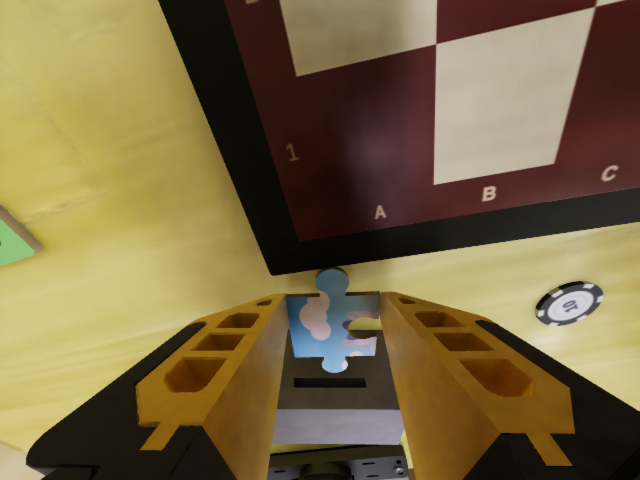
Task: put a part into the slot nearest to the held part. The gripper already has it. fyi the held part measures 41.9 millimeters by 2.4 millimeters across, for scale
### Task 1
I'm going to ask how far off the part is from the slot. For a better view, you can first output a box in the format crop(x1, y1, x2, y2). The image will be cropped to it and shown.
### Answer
crop(200, 190, 430, 420)
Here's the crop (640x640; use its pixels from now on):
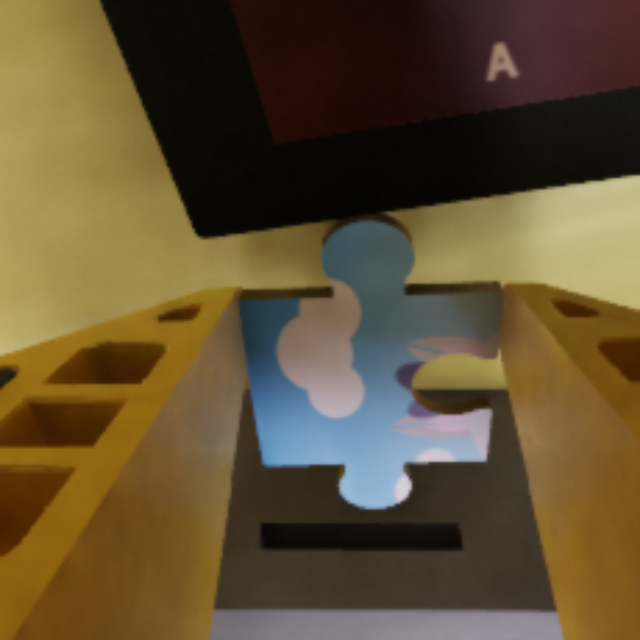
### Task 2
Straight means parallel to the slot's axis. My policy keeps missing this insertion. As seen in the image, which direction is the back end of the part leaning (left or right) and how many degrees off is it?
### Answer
Left, 2 degrees
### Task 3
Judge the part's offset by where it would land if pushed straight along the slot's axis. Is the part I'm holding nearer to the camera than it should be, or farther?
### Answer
It's nearer than it should be.
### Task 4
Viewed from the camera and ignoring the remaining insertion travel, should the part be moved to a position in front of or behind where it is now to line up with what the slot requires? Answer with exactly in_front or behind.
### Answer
behind
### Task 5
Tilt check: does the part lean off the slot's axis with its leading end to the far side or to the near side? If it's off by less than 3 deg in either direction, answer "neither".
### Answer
neither
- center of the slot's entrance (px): [359, 536]
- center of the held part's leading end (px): [375, 502]
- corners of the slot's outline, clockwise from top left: [260, 523], [459, 523], [463, 550], [257, 549]
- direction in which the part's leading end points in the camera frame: [0.05, 0.88, 0.46]
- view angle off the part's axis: 31 deg
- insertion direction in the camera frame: [0.01, 0.89, 0.46]
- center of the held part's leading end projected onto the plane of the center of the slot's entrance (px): [373, 555]
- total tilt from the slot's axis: 2 deg
